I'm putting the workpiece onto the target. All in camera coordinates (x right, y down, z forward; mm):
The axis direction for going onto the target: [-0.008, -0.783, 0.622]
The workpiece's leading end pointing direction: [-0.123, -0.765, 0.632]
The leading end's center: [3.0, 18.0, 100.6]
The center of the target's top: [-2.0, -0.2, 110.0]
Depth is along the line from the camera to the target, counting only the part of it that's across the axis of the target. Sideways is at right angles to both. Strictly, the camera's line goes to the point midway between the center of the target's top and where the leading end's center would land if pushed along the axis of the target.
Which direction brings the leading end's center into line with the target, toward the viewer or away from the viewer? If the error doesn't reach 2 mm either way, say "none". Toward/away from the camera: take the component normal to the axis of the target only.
toward
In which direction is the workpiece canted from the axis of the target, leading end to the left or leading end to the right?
left
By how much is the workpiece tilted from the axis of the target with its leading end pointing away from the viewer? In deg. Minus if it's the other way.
1
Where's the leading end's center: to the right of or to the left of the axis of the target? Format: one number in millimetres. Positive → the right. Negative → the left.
5
